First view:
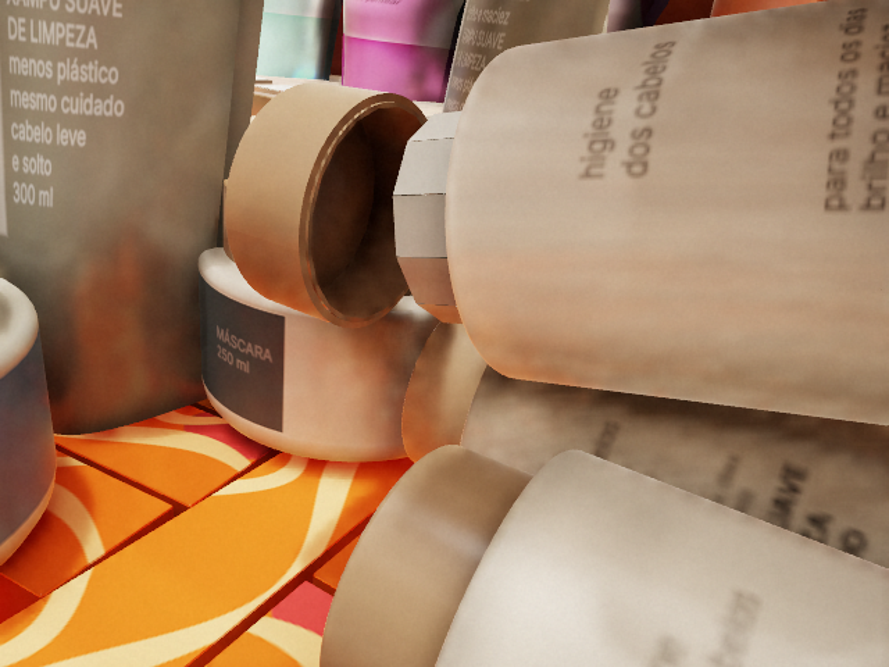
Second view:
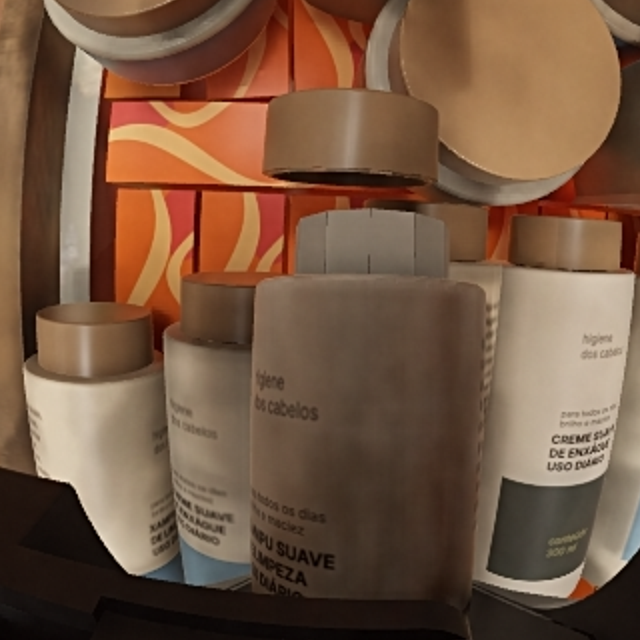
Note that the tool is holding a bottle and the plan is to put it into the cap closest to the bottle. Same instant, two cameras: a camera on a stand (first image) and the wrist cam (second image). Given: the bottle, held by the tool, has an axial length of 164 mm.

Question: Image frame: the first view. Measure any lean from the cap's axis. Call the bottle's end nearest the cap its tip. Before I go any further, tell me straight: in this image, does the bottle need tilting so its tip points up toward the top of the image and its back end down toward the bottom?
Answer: Yes
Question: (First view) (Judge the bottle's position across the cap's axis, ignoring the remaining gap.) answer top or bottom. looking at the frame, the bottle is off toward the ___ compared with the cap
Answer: top
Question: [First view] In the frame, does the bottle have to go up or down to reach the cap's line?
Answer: It has to go down in the frame.
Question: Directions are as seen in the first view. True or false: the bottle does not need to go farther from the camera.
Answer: True
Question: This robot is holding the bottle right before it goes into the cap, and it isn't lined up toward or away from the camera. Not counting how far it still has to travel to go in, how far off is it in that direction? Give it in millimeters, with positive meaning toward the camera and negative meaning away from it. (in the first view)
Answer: -6 mm
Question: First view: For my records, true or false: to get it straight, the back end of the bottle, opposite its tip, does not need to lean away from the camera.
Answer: False
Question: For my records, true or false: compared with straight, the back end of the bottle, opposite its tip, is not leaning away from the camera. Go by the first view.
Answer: True
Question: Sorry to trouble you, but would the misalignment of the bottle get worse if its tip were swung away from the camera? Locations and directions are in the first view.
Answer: Yes
